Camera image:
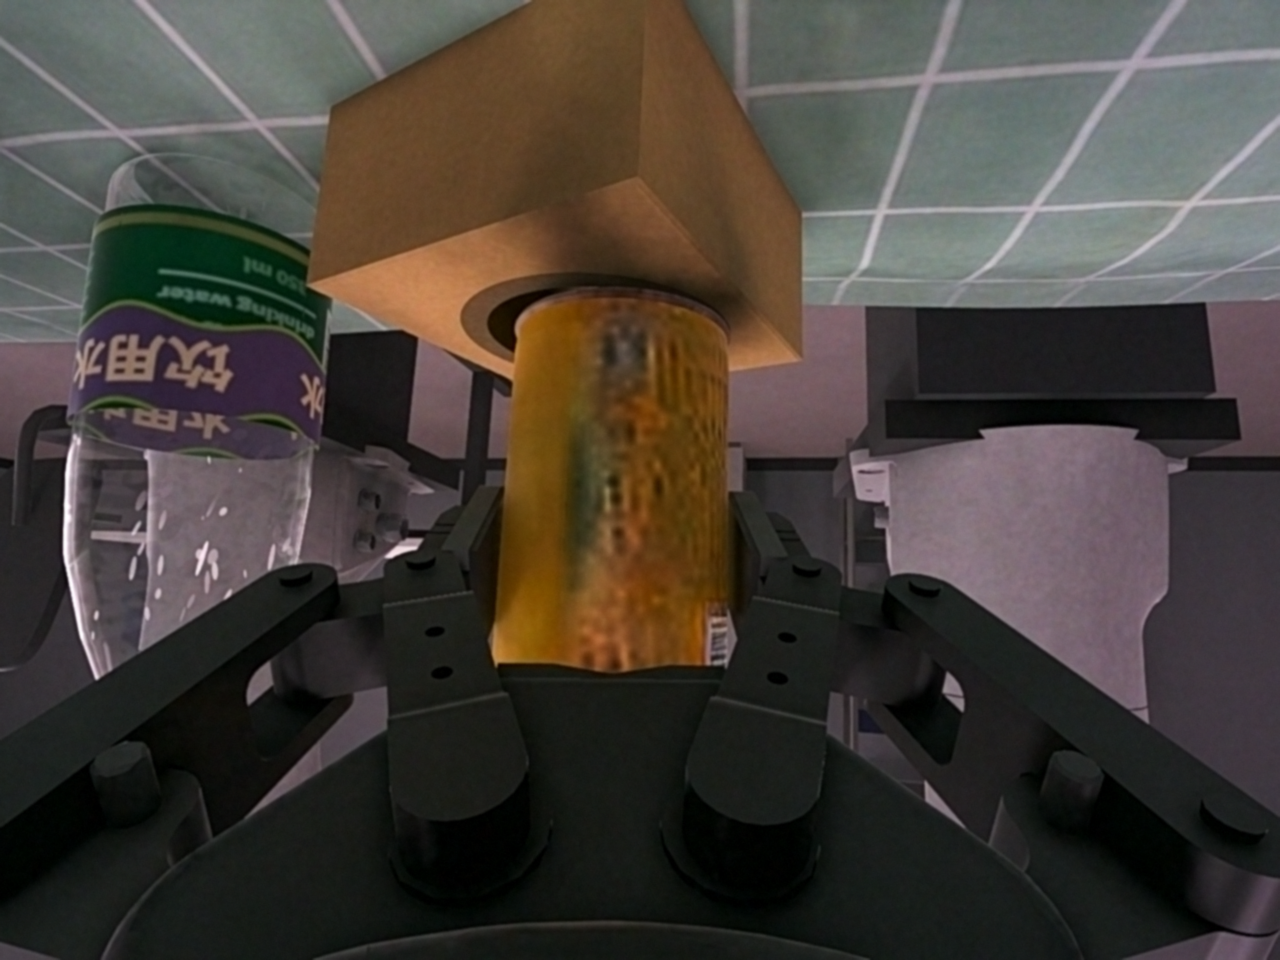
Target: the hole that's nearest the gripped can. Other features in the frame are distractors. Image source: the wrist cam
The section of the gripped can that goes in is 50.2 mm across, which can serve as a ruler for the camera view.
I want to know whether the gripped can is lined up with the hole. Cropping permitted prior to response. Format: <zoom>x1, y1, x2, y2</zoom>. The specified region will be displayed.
<zoom>200, 110, 880, 790</zoom>
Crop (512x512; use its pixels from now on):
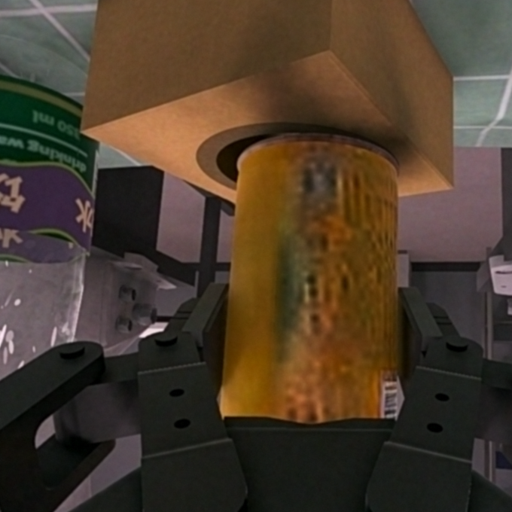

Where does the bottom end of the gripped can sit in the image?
(318, 169)

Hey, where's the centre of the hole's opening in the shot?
(298, 170)

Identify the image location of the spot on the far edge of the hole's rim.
(298, 197)

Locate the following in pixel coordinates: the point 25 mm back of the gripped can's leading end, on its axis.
(315, 247)

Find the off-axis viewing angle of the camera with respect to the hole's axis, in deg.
68

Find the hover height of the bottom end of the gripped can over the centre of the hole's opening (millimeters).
3

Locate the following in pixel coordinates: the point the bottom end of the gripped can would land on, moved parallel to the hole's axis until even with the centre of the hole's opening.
(319, 160)

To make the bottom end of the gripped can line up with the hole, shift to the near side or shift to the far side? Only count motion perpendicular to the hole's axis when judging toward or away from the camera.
far side

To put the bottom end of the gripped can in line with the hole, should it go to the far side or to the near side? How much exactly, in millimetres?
9 mm to the far side

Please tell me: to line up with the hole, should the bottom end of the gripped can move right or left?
left

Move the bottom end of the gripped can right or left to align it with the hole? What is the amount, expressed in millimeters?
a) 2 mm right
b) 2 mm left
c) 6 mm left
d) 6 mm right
c
